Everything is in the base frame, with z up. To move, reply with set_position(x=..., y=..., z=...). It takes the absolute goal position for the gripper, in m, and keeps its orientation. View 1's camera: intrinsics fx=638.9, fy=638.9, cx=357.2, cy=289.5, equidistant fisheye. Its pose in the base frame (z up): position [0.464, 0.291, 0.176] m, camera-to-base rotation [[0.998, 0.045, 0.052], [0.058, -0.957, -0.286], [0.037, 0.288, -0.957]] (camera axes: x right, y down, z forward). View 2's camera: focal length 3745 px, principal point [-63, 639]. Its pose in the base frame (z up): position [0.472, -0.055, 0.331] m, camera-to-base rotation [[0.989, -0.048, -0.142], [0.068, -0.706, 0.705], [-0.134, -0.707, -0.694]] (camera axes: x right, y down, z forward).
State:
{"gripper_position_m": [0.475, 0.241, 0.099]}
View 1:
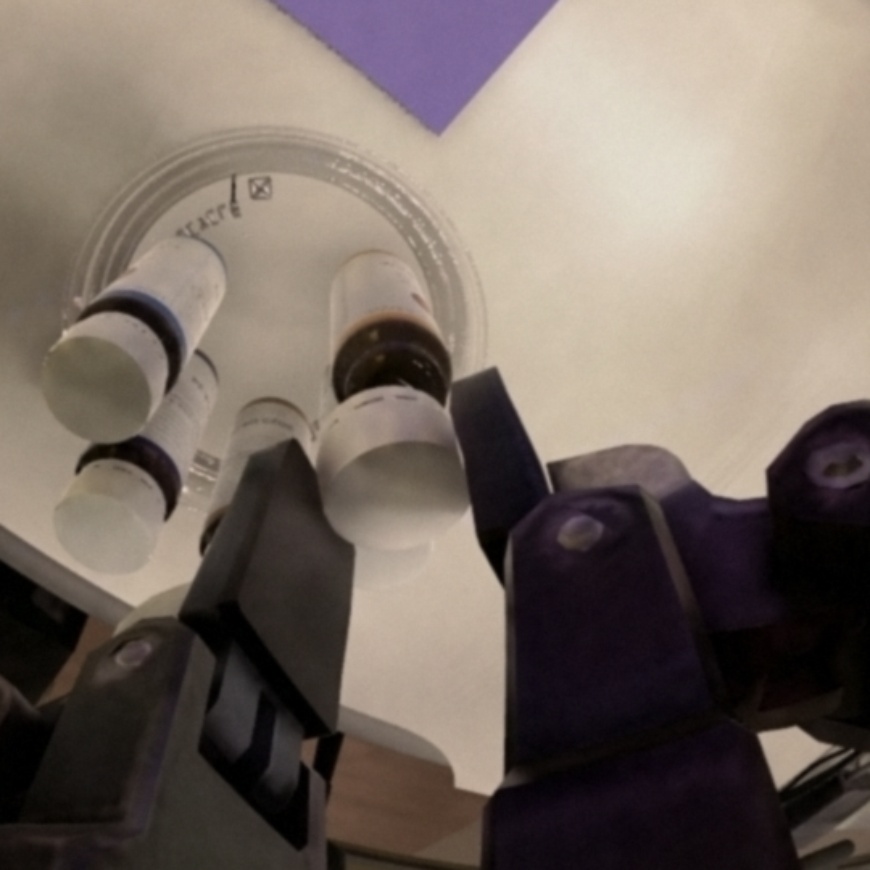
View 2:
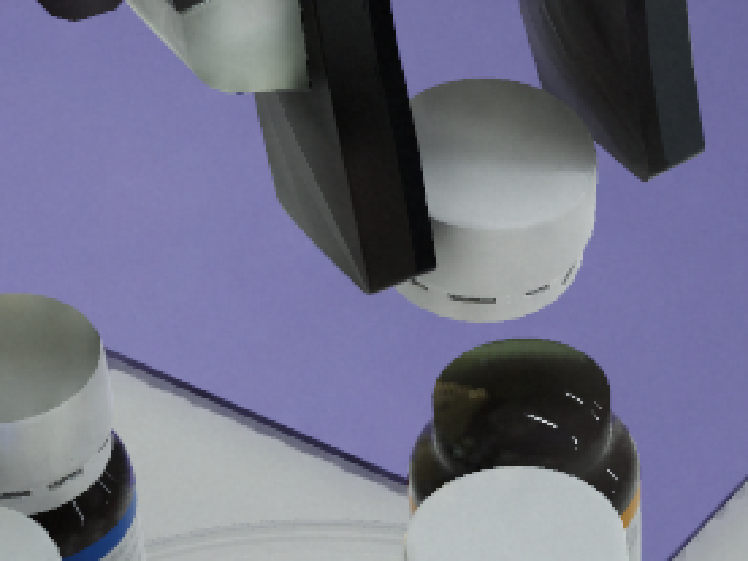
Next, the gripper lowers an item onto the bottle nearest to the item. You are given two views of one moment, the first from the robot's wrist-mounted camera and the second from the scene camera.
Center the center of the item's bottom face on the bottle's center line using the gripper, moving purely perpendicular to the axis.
set_position(x=0.479, y=0.239, z=0.099)
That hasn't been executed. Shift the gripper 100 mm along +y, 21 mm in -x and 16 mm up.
set_position(x=0.454, y=0.341, z=0.115)
